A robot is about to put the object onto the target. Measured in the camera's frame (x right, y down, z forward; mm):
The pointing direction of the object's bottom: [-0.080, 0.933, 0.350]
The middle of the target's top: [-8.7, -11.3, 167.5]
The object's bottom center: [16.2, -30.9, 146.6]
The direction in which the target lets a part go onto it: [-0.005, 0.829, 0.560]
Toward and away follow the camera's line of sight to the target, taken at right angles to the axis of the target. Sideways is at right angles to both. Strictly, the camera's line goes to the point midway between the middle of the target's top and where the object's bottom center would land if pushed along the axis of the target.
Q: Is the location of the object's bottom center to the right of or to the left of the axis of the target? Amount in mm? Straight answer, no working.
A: right, 24.9 mm
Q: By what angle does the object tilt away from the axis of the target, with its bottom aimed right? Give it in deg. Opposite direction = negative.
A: -4
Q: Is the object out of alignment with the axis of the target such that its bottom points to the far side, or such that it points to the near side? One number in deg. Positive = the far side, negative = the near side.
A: -14
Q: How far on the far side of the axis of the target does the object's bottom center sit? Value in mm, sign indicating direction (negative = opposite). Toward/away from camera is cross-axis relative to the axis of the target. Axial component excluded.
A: -5.7
